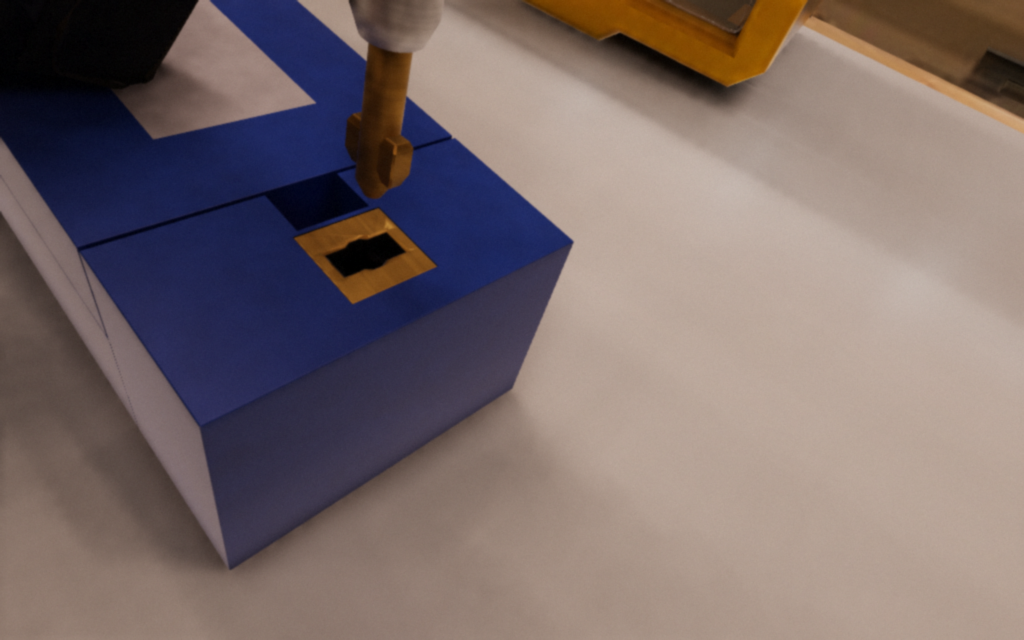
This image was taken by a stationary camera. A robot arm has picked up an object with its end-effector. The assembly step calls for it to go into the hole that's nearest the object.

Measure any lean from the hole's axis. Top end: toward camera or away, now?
away

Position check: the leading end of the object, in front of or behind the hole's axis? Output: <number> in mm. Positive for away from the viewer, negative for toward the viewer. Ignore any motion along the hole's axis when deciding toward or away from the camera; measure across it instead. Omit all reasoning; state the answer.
-0.5

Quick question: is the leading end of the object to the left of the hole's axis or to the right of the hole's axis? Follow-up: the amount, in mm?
0.0 mm

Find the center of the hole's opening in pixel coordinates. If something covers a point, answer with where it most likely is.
(366,251)

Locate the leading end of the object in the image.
(372,194)

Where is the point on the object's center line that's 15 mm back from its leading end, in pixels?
(383,107)

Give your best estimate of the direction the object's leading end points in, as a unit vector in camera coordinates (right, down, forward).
[-0.25, 0.71, 0.66]

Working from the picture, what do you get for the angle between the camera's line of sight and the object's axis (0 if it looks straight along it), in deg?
56

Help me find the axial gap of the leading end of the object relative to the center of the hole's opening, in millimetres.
13.2

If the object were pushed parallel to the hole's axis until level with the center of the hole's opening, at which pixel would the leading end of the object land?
(366,254)

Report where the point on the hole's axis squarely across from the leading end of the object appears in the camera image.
(372,192)
